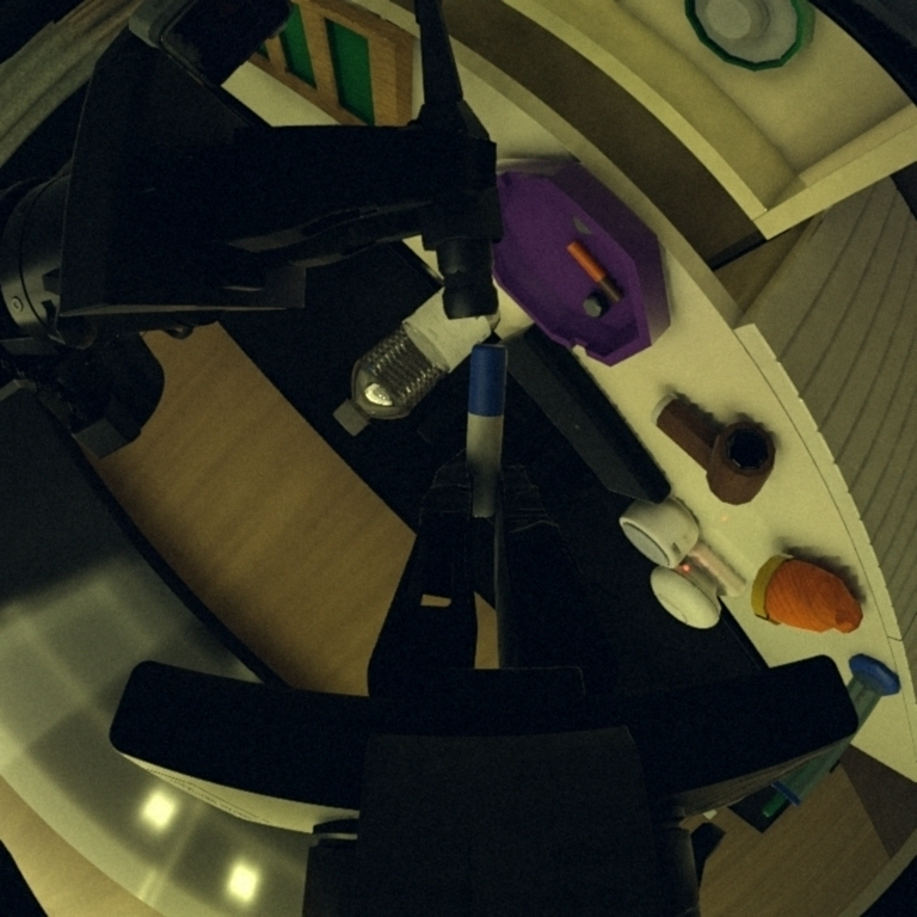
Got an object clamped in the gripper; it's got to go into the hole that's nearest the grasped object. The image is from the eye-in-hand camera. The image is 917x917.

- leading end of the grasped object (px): (489, 345)
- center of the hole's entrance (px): (472, 316)
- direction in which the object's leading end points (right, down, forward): [0.04, -0.95, -0.32]
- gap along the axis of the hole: 7.5 mm
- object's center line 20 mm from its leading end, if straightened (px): (499, 424)
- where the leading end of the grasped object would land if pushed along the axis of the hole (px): (485, 315)
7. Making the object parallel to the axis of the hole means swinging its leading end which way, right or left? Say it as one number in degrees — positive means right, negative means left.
-10.1
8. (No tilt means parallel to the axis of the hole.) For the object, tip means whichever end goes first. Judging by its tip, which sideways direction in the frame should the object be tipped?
Left
